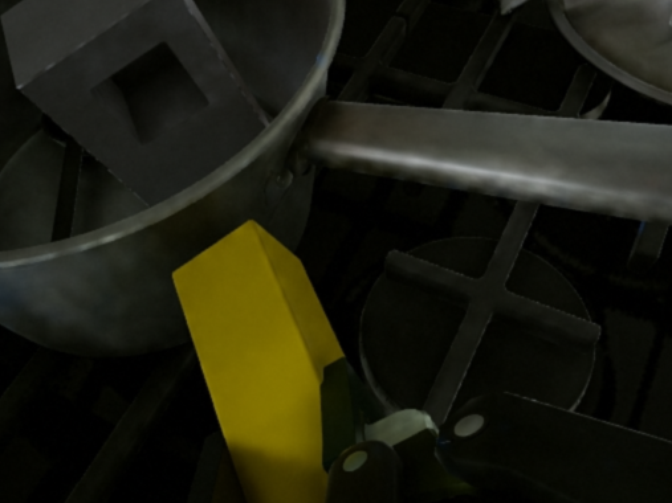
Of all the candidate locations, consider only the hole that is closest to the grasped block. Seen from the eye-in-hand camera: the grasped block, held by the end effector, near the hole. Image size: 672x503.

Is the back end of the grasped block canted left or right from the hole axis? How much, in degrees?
1° left
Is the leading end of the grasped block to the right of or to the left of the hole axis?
Right
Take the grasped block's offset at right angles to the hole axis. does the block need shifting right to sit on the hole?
no
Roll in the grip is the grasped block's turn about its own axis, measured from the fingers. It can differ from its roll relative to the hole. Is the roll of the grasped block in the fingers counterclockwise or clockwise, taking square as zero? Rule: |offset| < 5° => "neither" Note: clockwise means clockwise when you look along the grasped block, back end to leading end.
neither
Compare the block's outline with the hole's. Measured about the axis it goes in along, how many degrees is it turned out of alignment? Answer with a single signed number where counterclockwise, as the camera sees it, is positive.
+6 degrees
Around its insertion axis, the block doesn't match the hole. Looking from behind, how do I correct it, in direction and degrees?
Clockwise by 6°
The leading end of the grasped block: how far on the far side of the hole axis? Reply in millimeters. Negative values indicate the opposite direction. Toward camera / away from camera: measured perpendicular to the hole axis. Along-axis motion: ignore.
-1
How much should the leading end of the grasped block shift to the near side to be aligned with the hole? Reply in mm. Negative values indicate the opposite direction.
-1
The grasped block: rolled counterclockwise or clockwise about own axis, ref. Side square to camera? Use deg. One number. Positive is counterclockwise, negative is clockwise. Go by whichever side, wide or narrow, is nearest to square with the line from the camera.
21
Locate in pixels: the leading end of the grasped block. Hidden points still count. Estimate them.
[238, 265]
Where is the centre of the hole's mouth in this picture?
[152, 97]
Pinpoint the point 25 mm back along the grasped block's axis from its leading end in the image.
[267, 339]
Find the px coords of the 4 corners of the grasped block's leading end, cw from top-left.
[169, 272], [251, 216], [300, 258], [227, 306]
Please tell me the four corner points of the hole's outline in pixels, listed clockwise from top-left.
[88, 90], [164, 40], [210, 103], [142, 146]
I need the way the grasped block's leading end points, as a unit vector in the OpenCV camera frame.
[-0.35, -0.80, 0.49]
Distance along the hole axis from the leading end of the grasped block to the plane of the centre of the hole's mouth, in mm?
77 mm
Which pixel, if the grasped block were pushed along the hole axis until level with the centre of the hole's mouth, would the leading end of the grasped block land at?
[165, 91]
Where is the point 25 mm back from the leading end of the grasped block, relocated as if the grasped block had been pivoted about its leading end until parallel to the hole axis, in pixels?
[268, 339]
